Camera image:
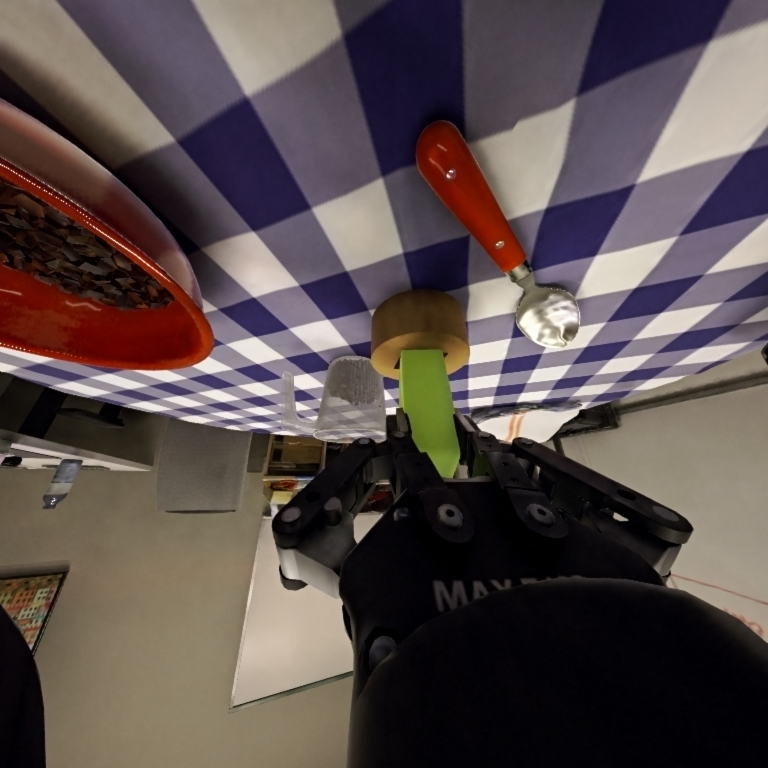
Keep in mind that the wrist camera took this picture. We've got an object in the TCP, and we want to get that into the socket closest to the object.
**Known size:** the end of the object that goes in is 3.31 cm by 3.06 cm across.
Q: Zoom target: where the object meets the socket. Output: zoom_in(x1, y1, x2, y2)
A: zoom_in(320, 340, 520, 540)
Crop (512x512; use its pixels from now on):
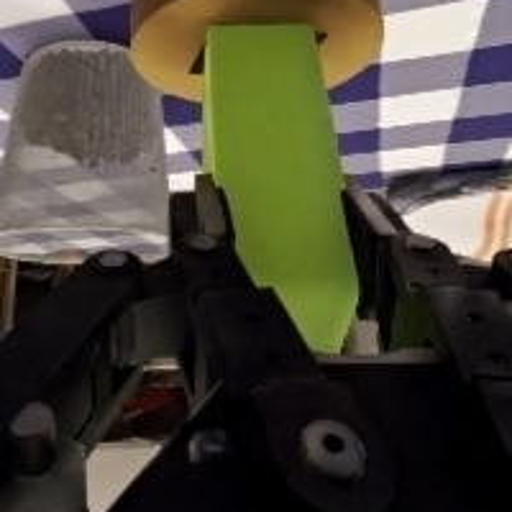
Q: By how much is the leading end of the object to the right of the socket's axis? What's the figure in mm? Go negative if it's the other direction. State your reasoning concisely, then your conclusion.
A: Leading end at (254, 53), socket at (254, 54)
Gap along the axis ≈ 3.3 mm
Pushed straight in, it lands at (253, 44)
Its miss has a component of 0.2 px to the left
Scale that way ≈ 3.07 px/mm
Offset = 0.2 / 3.07 = 0.1 mm
So: -0.1
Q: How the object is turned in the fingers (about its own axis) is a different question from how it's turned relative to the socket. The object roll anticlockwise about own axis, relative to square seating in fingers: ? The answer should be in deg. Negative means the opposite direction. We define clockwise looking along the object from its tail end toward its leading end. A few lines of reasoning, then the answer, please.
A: Across its leading end, its midline runs from (206, 53) to (301, 53)
Square in the fingers, that would run from (206, 52) to (301, 53)
So it's rolled about 1° anticlockwise
So: 1
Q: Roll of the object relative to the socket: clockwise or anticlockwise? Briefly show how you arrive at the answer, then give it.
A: Across its leading end, its midline runs from (206, 53) to (301, 53)
Matched to the socket, that would run from (207, 47) to (299, 59)
So it's rolled about 11° anticlockwise
So: Anticlockwise
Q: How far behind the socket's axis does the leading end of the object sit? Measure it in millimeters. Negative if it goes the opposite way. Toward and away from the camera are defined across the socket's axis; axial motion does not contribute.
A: -7.2
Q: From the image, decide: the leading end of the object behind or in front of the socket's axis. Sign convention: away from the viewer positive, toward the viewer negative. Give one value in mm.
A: -7.2
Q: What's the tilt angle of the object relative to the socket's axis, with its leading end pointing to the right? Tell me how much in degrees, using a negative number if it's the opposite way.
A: -2
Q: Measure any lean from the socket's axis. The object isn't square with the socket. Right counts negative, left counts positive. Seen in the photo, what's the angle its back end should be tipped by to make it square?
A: 2°
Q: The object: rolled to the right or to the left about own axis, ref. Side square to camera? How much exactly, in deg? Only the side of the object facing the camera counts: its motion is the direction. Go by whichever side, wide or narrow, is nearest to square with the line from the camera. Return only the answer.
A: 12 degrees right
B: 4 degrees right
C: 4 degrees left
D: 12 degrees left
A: A
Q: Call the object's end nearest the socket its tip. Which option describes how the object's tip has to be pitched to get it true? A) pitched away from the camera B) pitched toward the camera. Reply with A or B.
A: B
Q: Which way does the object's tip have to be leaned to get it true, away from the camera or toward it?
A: Toward
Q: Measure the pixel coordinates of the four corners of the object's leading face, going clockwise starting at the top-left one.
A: (209, 21), (310, 21), (293, 81), (203, 81)
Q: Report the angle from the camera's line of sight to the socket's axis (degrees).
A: 61 degrees
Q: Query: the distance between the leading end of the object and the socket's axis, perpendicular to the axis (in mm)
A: 7.2 mm
